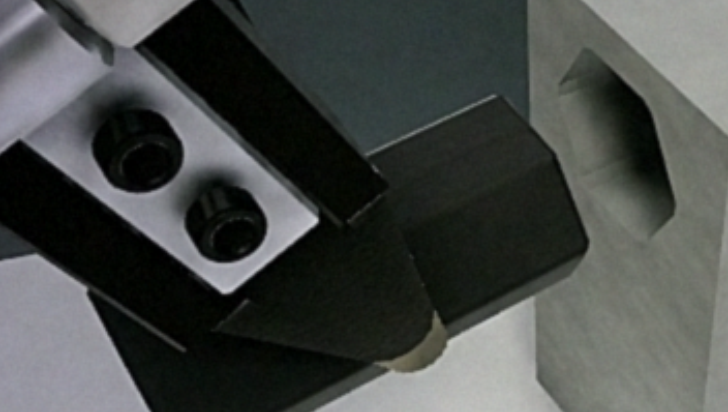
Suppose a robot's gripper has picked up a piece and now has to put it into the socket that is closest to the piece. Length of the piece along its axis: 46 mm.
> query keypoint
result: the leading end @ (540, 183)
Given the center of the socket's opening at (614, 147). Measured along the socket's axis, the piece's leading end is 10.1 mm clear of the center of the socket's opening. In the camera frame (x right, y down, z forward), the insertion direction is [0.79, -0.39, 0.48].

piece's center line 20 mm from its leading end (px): (376, 265)
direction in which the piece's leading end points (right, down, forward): [0.81, -0.44, 0.38]
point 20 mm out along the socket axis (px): (459, 214)
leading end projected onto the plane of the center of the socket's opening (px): (616, 151)
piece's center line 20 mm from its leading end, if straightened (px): (376, 254)
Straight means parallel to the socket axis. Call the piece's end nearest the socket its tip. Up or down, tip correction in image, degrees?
Down 3°
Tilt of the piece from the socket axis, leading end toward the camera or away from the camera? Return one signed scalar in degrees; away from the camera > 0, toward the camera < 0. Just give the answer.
-6
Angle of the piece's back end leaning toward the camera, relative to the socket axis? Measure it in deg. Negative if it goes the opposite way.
-6
